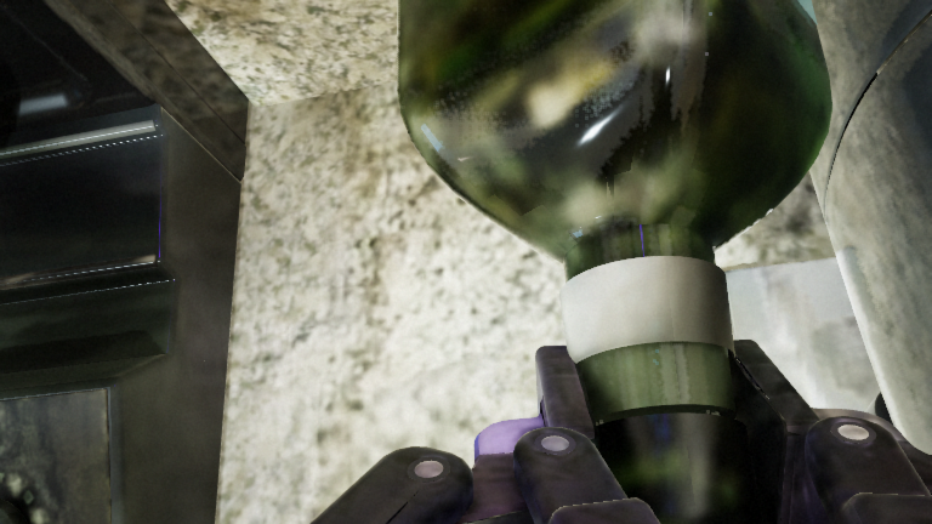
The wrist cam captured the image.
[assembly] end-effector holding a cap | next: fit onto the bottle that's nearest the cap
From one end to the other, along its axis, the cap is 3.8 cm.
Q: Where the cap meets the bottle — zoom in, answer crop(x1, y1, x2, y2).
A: crop(500, 194, 830, 524)
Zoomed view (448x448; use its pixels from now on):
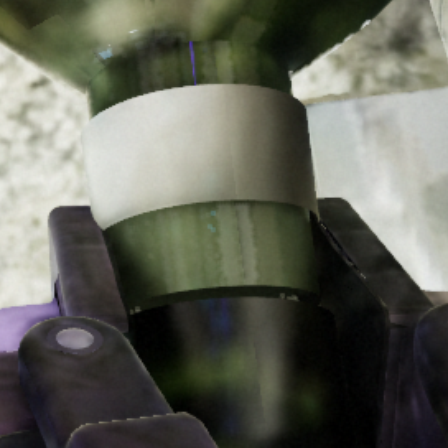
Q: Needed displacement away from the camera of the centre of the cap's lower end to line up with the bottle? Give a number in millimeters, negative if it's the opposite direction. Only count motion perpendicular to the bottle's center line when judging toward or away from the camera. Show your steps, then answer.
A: Leading end at (216, 331), bottle at (215, 310)
Gap along the axis ≈ 2.6 mm
Pushed straight on, it lands at (213, 311)
Its miss has a component of 0.7 px further from the camera
Scale that way ≈ 1.59 px/mm
Offset = 0.7 / 1.59 = 0.4 mm
Answer: -0.4
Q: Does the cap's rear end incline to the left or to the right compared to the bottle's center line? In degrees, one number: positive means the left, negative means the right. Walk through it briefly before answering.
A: Leading end at (216, 331)
10 mm back along its center line: (225, 407)
If it were straight, that would be at (226, 408)
The difference has a component of 0.5 px to the left
At about 7.9 px/mm, that's 0.5 / 7.9 = 0.1 mm
Its rear end leans asin(0.1 / 10) = 1° that way, so its leading end points to the right
Answer: 1
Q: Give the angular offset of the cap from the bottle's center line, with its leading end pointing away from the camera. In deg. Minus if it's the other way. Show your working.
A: If it were straight, the cap would be seen about 79° from end-on
It's seen about 75° from end-on
Its rear end leans 79 - 75 = 4° nearer to the camera, so its leading end points further from the camera
Answer: 4
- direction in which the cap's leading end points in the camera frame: [-0.02, -0.89, 0.45]
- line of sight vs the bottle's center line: 78°
